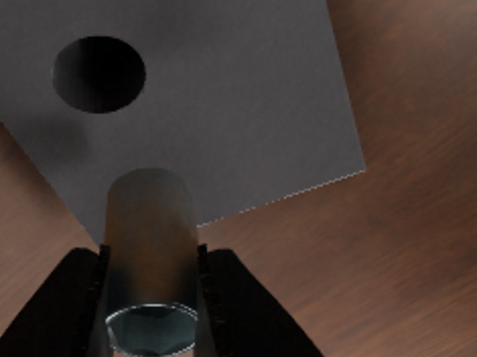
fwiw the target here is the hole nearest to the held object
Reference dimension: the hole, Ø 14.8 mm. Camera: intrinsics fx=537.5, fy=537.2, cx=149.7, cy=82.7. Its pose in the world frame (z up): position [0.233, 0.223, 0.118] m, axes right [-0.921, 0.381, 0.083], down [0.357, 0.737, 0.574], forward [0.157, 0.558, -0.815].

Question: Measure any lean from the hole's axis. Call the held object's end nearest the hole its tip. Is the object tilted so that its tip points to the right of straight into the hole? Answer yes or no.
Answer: yes

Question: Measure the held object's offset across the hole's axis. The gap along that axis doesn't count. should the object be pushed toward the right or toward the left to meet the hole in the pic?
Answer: toward the left

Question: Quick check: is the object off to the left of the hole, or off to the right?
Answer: It's off to the right.

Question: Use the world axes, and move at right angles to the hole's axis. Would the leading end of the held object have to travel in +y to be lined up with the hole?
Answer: no

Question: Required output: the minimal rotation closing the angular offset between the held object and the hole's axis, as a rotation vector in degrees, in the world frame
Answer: [-1, -4, 0]

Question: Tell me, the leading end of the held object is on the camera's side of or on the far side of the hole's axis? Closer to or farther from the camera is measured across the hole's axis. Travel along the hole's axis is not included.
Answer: far side

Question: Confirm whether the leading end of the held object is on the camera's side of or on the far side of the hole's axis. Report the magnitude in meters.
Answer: far side, 0.0101 m

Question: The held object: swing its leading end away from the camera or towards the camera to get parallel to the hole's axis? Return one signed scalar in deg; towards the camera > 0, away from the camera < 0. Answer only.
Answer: -1

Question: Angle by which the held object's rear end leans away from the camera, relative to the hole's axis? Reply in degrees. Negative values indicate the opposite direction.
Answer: 1

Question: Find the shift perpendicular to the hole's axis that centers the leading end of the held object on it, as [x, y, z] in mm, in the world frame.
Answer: [2.4, -11.8, 0.0]

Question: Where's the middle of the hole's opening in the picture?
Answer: (99, 76)

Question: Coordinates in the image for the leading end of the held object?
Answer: (150, 195)

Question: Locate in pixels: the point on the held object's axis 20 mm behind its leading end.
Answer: (152, 329)

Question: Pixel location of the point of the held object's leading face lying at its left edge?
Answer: (107, 196)

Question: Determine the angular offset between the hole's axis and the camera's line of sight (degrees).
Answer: 34 degrees

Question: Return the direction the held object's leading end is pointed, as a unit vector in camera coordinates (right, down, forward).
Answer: [-0.01, -0.59, 0.81]

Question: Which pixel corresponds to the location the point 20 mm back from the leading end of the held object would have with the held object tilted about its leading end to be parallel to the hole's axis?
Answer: (165, 326)

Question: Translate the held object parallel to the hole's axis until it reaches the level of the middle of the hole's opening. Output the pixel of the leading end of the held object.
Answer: (142, 123)
